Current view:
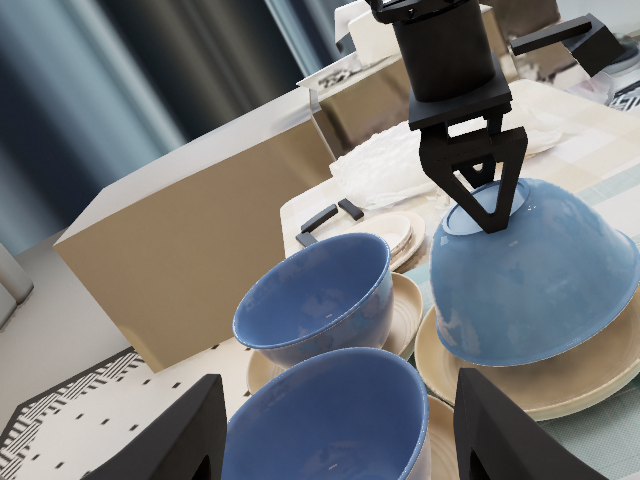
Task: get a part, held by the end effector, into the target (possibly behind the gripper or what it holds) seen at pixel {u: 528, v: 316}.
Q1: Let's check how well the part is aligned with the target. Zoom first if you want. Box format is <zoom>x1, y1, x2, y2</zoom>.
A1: <zoom>300, 140, 640, 480</zoom>
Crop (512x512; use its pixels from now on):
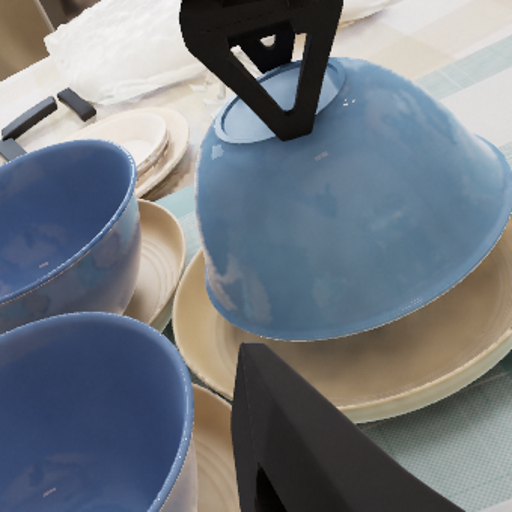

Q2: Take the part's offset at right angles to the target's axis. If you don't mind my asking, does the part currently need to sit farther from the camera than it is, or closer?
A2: closer

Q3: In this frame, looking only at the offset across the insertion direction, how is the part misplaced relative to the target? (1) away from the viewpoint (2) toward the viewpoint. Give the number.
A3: 1

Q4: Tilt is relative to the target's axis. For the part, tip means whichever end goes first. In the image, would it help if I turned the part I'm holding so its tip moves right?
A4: No

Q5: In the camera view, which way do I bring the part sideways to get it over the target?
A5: To the left

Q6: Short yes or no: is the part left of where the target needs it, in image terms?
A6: No
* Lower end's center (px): (347, 225)
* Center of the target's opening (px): (343, 266)
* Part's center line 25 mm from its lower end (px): (328, 190)
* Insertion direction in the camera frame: [0.46, 0.80, 0.39]
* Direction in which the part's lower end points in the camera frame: [0.53, 0.77, 0.36]
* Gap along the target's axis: 11.7 mm
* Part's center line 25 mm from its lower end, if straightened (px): (332, 189)
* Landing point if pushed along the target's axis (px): (354, 241)
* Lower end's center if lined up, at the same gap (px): (336, 250)
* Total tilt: 5°
